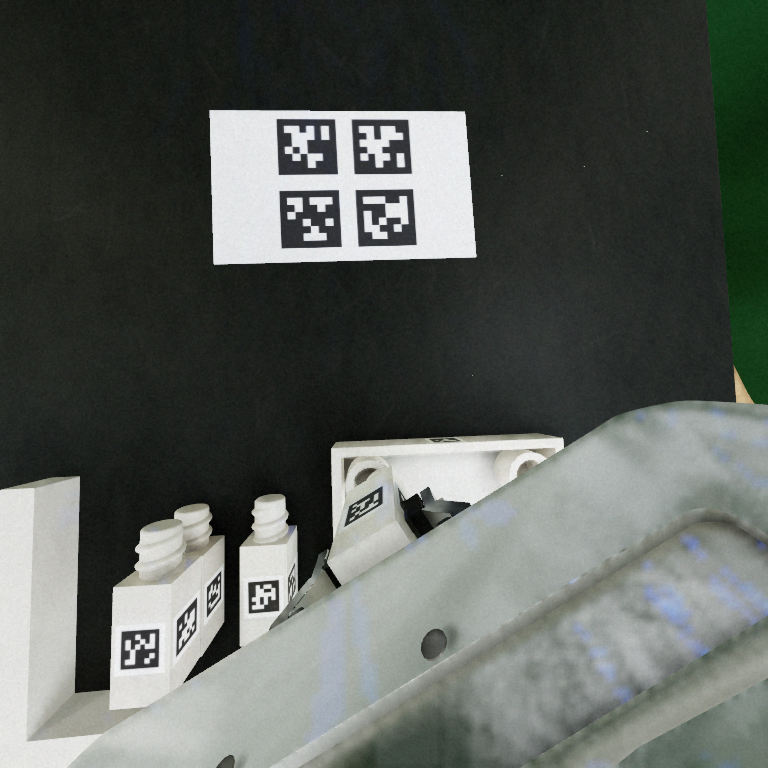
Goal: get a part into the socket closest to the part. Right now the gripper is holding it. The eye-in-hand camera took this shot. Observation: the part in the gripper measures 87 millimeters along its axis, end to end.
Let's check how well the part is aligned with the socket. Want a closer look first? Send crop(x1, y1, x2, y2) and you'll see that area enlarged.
crop(330, 440, 450, 560)
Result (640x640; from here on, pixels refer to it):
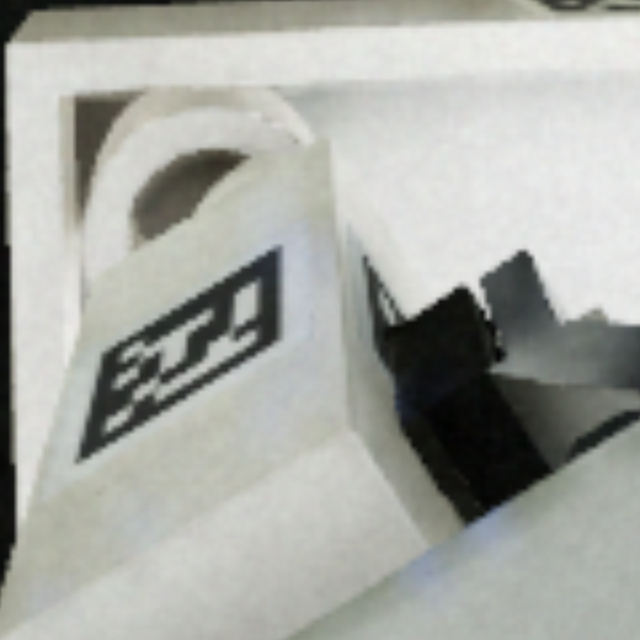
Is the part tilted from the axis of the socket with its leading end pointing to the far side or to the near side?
near side
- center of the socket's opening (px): (220, 239)
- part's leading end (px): (283, 229)
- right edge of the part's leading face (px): (363, 218)
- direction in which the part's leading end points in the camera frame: [0.00, -0.05, 1.00]
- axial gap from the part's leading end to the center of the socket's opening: 3 mm
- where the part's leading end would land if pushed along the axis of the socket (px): (281, 223)
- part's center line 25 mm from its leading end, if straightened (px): (296, 292)
